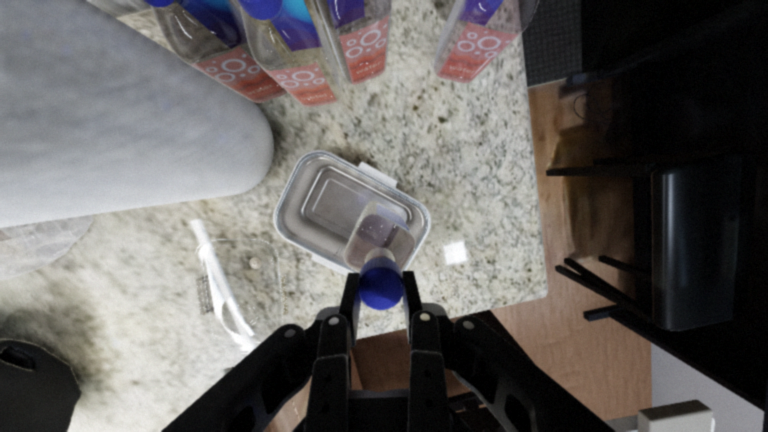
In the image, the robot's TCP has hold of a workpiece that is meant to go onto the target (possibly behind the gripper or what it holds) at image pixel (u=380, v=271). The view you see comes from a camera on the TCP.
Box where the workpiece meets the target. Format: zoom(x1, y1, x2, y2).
zoom(330, 230, 430, 330)
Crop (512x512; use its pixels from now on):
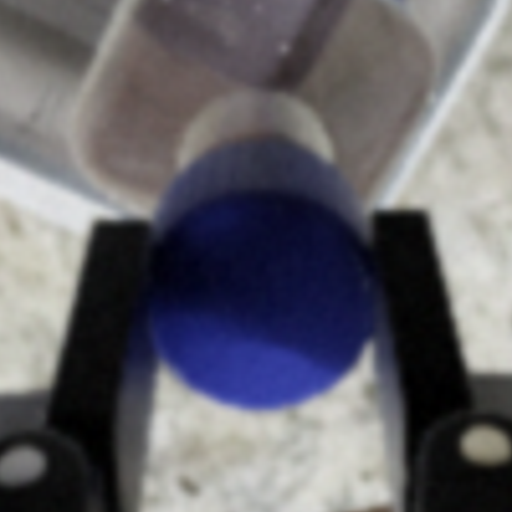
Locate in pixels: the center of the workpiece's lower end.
(260, 246)
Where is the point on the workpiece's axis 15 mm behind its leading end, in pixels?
(260, 299)
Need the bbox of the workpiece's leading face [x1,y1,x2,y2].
[148, 139, 372, 348]
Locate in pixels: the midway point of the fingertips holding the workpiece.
(260, 284)
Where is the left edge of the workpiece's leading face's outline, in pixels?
(148, 249)
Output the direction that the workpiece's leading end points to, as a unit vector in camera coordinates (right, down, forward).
[-0.02, -0.18, 0.98]
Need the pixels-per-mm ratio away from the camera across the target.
6.2
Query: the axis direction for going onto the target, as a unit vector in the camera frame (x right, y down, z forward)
[-0.03, -0.18, 0.98]
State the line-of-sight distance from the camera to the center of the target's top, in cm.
18.3 cm
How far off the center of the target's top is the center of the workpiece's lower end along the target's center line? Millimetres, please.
16 mm
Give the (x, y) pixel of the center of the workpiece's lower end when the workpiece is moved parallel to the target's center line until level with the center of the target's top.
(258, 199)
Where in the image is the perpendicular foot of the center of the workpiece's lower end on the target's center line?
(259, 260)
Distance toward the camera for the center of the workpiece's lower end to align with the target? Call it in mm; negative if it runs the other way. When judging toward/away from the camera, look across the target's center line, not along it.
-2
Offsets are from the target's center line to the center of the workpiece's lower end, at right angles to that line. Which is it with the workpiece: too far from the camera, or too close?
Too close to the camera, 2 mm.
